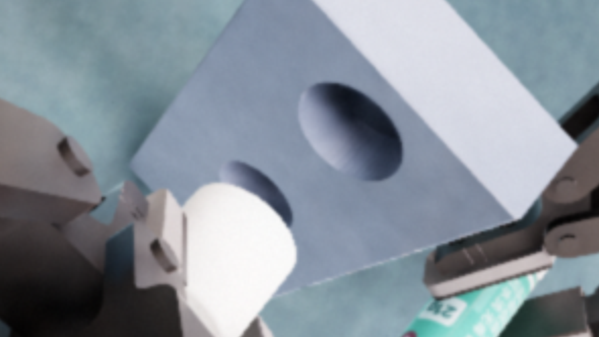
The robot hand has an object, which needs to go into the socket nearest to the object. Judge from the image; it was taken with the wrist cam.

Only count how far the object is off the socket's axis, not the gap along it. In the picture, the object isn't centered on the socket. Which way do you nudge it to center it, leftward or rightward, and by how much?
Rightward, 1.6 mm
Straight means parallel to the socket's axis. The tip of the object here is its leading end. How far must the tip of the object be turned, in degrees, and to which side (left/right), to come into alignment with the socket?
3 degrees, right
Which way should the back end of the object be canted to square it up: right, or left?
It should be canted left.
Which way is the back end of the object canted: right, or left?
It's canted right.
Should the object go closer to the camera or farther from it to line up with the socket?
Closer
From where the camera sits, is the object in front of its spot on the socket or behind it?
behind
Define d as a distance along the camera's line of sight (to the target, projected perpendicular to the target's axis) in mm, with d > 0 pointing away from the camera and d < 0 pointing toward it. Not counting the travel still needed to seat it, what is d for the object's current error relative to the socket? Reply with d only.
4.0
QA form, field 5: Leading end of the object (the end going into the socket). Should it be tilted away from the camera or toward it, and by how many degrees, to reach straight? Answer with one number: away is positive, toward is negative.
-9°
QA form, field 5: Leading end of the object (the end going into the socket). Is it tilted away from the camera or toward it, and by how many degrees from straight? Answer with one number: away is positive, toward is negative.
9°
